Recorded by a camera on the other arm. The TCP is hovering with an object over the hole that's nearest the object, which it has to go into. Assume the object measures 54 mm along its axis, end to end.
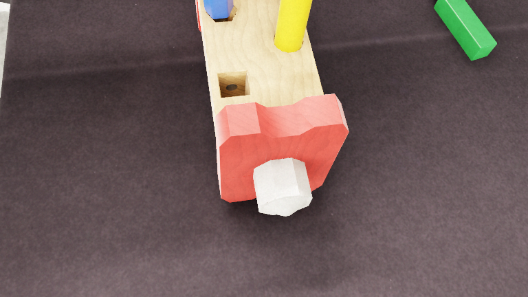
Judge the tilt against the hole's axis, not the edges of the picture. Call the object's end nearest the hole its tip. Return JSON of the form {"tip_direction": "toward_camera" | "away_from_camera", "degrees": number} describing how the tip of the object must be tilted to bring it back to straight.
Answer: {"tip_direction": "toward_camera", "degrees": 10.9}
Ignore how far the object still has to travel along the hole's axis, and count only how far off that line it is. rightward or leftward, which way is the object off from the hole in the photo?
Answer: leftward
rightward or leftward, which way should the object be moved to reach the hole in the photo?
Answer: rightward
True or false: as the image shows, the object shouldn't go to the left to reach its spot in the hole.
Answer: True
